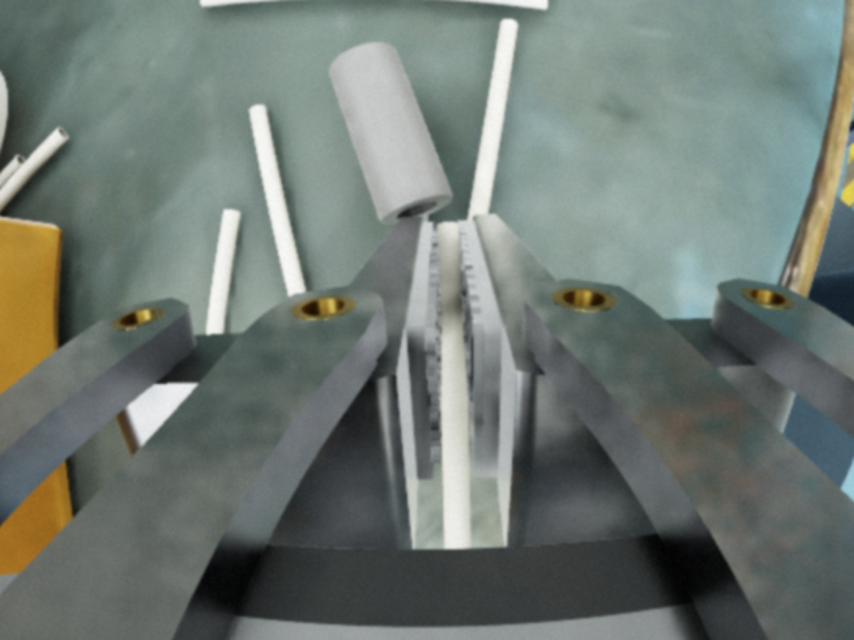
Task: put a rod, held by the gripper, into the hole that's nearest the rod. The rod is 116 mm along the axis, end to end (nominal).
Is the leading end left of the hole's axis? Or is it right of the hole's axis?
Right
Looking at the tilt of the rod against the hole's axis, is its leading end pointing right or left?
Right
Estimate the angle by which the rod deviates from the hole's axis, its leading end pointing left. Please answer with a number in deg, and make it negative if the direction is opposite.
-17
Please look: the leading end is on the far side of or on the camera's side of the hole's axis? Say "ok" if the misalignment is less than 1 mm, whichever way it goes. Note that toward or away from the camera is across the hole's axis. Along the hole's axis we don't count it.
Camera's side
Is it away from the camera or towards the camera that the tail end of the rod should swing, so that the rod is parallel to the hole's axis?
Away
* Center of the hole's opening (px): (417, 210)
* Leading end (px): (448, 226)
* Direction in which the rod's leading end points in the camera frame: [-0.03, -0.99, 0.11]
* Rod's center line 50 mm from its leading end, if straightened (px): (524, 447)
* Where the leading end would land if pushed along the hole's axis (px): (437, 196)
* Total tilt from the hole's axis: 19°
